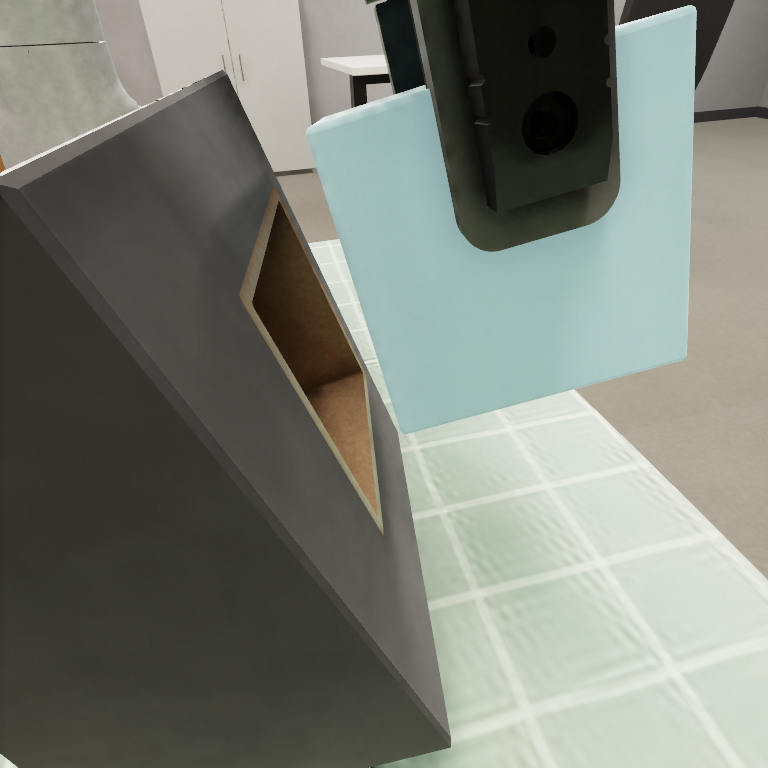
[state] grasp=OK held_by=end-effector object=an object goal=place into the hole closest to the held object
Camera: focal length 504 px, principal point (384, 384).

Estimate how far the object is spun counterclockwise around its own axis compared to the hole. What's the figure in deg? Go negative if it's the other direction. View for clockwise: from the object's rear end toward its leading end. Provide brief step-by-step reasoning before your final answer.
Across its leading end, its midline runs from (313, 122) to (390, 371)
Matched to the hole, that would run from (313, 123) to (389, 364)
So it's rolled about 7° clockwise
So: -7

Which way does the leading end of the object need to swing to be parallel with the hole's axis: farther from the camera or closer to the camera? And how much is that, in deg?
3 deg farther

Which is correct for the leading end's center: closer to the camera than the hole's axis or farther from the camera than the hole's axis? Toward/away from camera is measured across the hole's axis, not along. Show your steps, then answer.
Leading end at (357, 262), hole at (325, 349)
Gap along the axis ≈ 13.7 mm
Pushed straight in, it lands at (294, 286)
Its miss has a component of 6.2 px closer to the camera
Scale that way ≈ 1.06 px/mm
Offset = 6.2 / 1.06 = 5.8 mm
So: Closer

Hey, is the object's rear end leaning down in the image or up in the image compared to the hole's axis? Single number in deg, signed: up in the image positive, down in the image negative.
-4

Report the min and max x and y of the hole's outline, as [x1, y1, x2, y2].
[251, 199, 378, 517]

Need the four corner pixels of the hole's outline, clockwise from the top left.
(278, 199), (362, 372), (378, 517), (251, 304)

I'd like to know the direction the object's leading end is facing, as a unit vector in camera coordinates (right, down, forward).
[-0.96, 0.27, 0.07]

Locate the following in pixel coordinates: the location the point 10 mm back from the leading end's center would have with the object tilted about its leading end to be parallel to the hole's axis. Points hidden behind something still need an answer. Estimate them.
(404, 243)

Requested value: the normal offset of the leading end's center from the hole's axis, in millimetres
15.6

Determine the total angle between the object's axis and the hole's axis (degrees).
5
